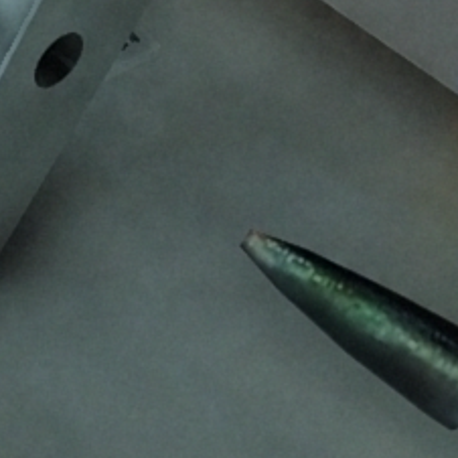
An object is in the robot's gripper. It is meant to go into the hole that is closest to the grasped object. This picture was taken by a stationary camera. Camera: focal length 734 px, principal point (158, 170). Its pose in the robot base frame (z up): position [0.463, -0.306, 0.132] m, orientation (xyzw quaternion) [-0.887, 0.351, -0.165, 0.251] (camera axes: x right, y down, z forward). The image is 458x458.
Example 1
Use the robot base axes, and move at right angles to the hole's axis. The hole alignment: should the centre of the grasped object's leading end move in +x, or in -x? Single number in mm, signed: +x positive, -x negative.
0
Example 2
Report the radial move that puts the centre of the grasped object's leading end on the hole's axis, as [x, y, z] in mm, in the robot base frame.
[0.3, 0.0, 2.0]
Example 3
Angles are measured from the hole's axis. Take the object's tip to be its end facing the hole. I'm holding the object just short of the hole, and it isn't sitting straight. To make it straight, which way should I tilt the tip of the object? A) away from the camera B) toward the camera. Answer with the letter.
A
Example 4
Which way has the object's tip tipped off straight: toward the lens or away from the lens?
Toward the lens, by 9°.
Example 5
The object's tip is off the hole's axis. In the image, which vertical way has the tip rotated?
Down
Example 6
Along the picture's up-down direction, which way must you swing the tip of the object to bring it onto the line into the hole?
Upward
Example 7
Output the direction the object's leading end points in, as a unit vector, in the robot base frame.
[-0.21, 0.98, 0.06]
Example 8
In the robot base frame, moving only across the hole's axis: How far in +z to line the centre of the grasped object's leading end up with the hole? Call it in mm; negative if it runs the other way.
+2
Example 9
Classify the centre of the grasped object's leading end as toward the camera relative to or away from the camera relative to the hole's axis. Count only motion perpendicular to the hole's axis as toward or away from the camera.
Away
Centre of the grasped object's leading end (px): (245, 237)
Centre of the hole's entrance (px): (59, 60)
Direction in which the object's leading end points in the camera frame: [-0.83, -0.53, 0.17]
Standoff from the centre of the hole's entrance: 33 mm
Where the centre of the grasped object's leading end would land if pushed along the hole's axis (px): (57, 72)
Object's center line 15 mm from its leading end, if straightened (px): (348, 329)
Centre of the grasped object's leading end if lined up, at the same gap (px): (250, 228)
